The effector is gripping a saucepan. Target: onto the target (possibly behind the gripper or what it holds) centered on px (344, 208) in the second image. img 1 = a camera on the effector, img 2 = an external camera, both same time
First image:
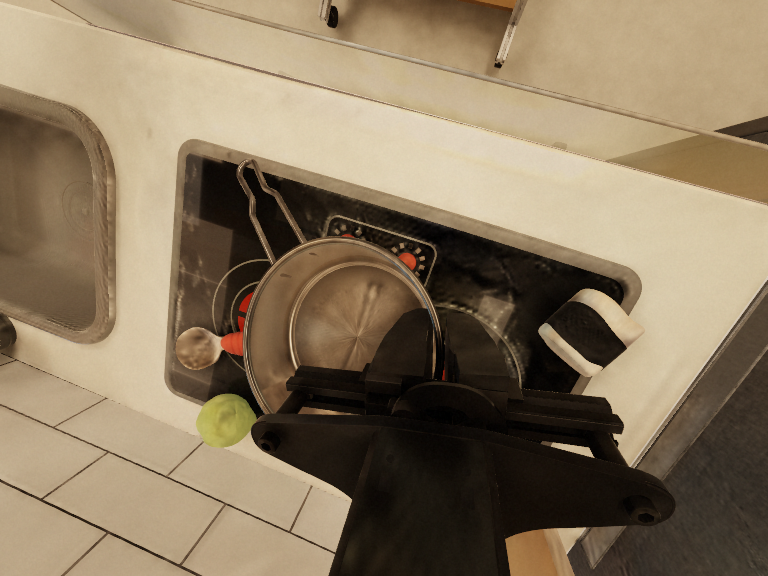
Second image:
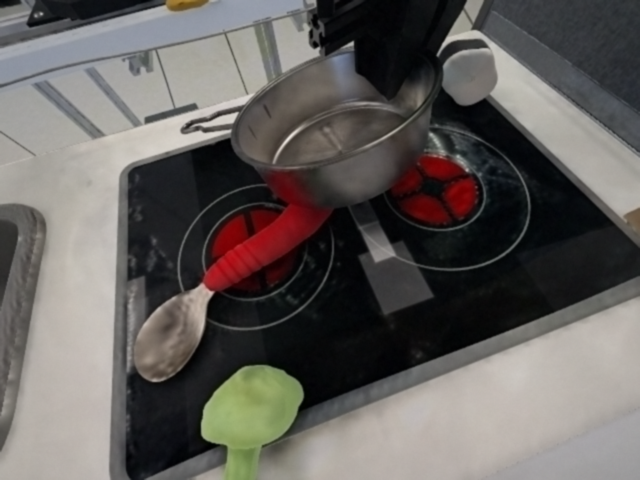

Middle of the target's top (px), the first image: x=351, y=347
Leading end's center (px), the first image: x=358, y=336
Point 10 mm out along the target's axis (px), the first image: x=347, y=354
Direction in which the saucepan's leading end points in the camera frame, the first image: [0.27, 0.02, 0.96]
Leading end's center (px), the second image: x=340, y=151
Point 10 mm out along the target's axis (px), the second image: x=345, y=198
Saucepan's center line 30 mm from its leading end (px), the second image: x=326, y=97
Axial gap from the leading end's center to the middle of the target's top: 24 mm
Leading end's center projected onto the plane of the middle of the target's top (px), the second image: x=340, y=179
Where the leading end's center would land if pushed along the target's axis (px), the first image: x=368, y=321
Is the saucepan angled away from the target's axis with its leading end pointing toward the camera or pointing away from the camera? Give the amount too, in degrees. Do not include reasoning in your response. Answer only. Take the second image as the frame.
Toward, 8.4°
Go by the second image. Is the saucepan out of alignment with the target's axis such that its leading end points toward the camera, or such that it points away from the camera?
Toward
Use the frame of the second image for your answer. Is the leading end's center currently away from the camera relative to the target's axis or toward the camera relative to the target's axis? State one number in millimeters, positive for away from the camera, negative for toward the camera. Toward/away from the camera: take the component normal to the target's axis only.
22
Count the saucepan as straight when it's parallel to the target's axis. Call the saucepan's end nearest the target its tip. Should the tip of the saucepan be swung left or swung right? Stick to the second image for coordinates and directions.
It should be swung left.
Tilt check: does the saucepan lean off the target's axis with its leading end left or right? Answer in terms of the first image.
Right
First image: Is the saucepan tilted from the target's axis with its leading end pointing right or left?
Right
